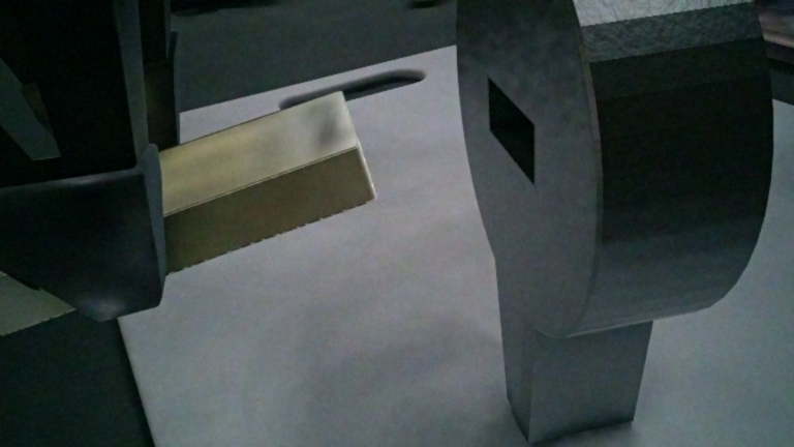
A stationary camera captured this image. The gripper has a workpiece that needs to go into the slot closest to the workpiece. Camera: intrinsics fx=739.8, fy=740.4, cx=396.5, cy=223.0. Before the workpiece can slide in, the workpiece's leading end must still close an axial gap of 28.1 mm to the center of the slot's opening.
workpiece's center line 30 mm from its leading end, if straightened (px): (175, 169)
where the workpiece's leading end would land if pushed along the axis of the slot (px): (521, 114)
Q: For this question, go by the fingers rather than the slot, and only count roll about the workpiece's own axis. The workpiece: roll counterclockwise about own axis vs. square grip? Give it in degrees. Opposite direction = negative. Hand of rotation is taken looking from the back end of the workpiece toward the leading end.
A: 0
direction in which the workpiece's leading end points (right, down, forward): [0.94, -0.33, 0.00]
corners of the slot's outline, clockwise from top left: (488, 76), (534, 125), (534, 185), (489, 130)
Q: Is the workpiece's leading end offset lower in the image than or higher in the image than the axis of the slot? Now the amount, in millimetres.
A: higher, 2 mm
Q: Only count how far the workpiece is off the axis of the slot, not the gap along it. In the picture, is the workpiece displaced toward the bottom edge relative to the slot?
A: No
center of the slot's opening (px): (509, 127)
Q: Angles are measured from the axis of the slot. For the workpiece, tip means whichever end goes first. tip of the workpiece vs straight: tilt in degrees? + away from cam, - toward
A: -5°
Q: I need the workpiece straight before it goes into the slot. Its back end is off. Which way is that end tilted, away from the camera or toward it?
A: Away from the camera.
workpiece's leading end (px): (359, 140)
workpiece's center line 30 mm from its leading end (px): (188, 200)
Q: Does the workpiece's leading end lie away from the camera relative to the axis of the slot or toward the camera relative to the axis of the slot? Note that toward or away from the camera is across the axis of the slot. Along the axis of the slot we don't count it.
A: toward
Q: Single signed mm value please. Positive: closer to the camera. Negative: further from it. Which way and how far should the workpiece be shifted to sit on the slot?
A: -8
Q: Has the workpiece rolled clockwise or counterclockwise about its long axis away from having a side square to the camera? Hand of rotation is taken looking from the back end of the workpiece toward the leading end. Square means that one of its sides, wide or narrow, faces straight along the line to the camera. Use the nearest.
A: clockwise
